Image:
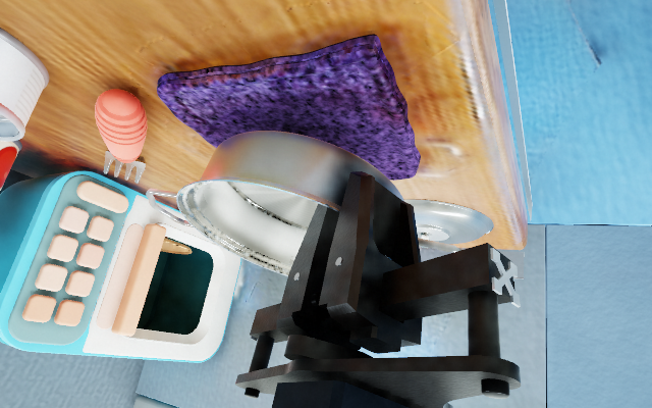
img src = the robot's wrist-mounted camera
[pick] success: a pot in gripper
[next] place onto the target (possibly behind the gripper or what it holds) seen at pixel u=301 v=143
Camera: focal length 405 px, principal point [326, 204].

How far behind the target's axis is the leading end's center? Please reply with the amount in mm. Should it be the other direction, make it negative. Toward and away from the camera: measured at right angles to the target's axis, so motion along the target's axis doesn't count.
-10.4
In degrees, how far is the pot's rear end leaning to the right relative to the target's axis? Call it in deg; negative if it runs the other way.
-8.0
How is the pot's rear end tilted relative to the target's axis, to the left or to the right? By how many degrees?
Left, 8.0 degrees
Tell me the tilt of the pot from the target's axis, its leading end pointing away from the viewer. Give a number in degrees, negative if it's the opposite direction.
6.4
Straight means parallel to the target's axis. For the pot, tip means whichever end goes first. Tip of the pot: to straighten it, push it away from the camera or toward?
Toward
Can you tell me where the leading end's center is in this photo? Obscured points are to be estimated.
[310, 190]
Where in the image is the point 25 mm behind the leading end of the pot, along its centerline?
[292, 238]
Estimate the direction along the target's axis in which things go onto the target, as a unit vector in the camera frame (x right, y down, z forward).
[0.17, -0.93, 0.32]
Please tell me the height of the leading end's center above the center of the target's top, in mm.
28.0 mm
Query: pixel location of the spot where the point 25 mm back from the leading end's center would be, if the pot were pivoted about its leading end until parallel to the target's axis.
[300, 242]
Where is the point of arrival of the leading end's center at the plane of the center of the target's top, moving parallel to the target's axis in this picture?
[320, 138]
